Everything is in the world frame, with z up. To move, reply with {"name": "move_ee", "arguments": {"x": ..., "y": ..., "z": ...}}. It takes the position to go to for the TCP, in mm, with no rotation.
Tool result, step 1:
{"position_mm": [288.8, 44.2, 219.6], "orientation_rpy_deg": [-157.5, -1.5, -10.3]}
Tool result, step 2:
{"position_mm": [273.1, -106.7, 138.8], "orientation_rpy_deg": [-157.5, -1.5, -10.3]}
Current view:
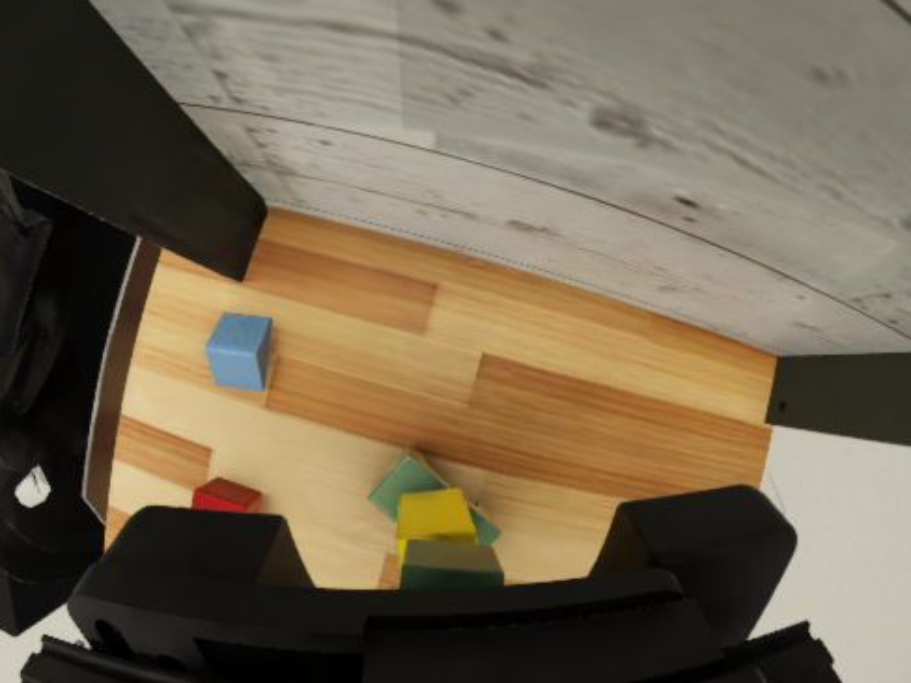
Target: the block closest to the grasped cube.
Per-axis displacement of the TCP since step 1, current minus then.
[-15.7, -150.9, -80.8]
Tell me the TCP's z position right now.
138.8
